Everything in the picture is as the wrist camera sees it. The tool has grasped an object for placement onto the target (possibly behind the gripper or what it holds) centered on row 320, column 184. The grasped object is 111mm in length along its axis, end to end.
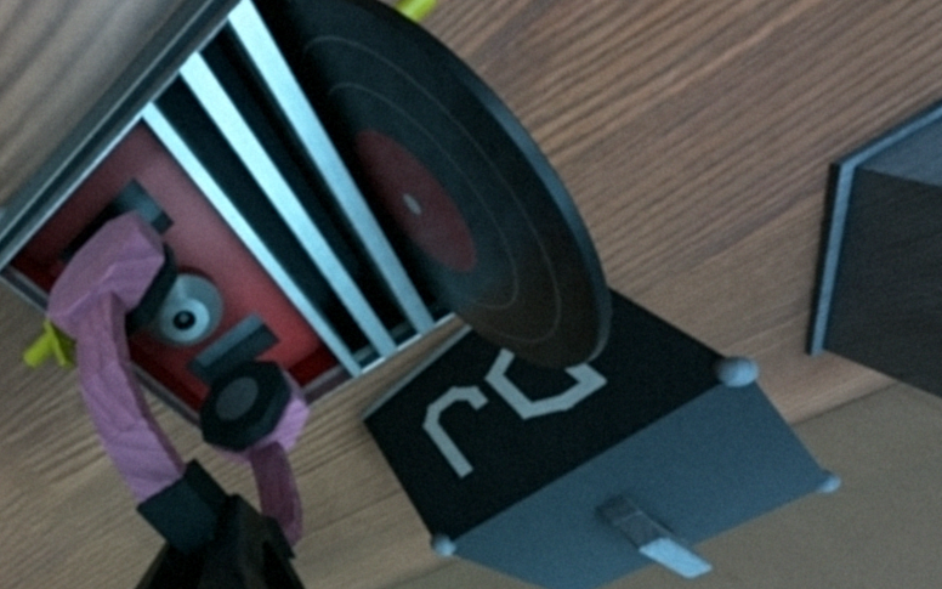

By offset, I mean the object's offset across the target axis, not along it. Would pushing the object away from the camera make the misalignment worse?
No

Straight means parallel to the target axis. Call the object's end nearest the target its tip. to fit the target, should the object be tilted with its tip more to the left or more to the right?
left

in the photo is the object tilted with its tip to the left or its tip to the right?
right

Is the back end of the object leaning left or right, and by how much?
Left, 2°
